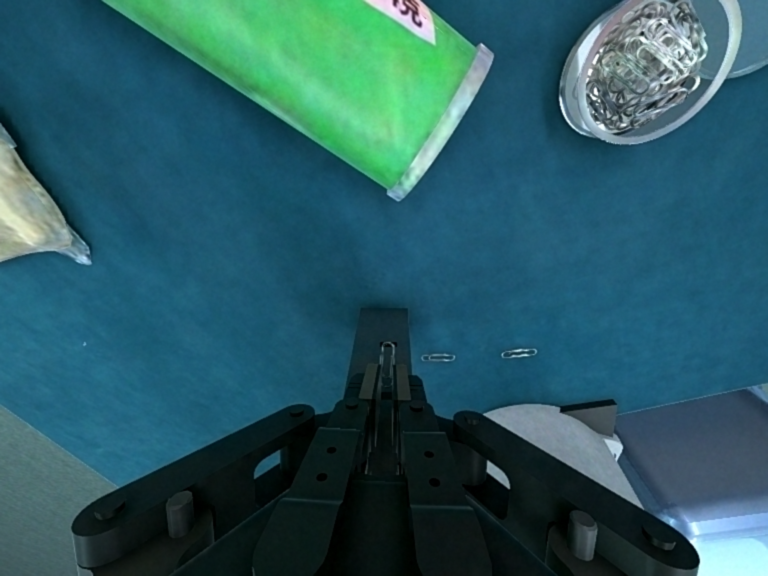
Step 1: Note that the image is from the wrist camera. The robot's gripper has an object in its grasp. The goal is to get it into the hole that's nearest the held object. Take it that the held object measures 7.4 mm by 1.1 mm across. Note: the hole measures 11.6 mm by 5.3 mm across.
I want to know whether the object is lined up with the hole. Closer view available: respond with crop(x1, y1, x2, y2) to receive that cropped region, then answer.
crop(320, 330, 420, 430)
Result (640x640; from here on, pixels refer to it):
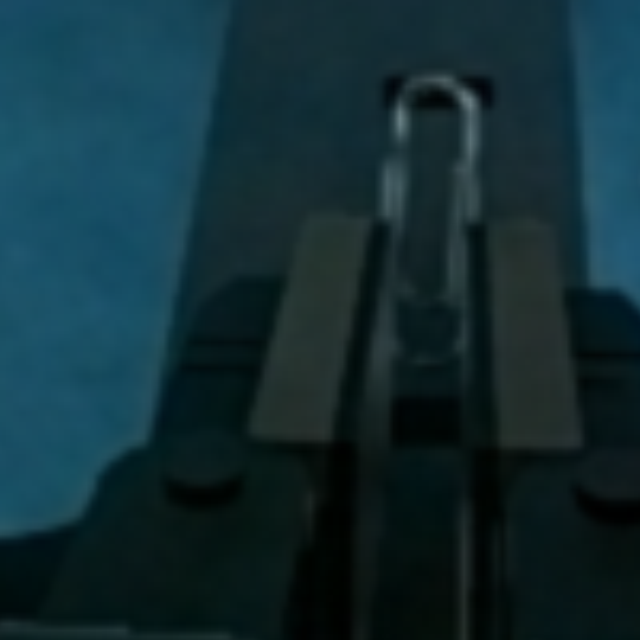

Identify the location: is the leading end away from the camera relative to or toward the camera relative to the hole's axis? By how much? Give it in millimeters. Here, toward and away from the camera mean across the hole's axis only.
Away, 1.6 mm

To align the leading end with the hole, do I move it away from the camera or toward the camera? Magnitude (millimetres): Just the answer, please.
Toward, 1.6 mm

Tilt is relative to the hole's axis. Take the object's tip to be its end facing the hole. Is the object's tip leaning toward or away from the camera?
It's leaning toward the camera.

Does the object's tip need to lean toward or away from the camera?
It needs to lean away from the camera.

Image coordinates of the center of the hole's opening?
(426,420)

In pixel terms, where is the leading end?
(427,369)

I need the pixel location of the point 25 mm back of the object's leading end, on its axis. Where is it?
(431,110)

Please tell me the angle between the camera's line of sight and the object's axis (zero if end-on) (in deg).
49°

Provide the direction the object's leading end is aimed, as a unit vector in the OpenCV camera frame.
[-0.01, 0.92, 0.39]

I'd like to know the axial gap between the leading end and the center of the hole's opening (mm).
4.1 mm

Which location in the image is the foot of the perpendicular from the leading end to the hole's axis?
(426,384)

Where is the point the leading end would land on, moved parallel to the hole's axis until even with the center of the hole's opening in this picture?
(427,405)

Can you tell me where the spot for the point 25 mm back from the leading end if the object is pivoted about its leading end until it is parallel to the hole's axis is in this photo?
(428,130)
